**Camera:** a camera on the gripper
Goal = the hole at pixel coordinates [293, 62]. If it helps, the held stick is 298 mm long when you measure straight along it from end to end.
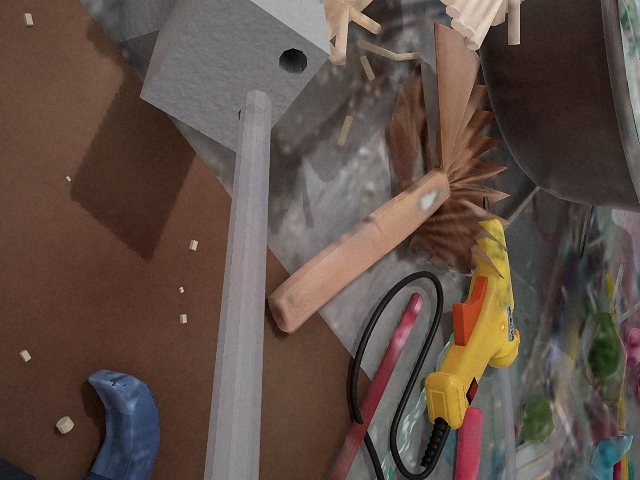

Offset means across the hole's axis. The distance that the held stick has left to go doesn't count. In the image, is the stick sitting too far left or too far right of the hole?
Left

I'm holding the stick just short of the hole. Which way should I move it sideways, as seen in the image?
Right.

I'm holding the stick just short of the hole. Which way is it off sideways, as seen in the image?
Left.

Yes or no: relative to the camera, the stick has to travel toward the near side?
No
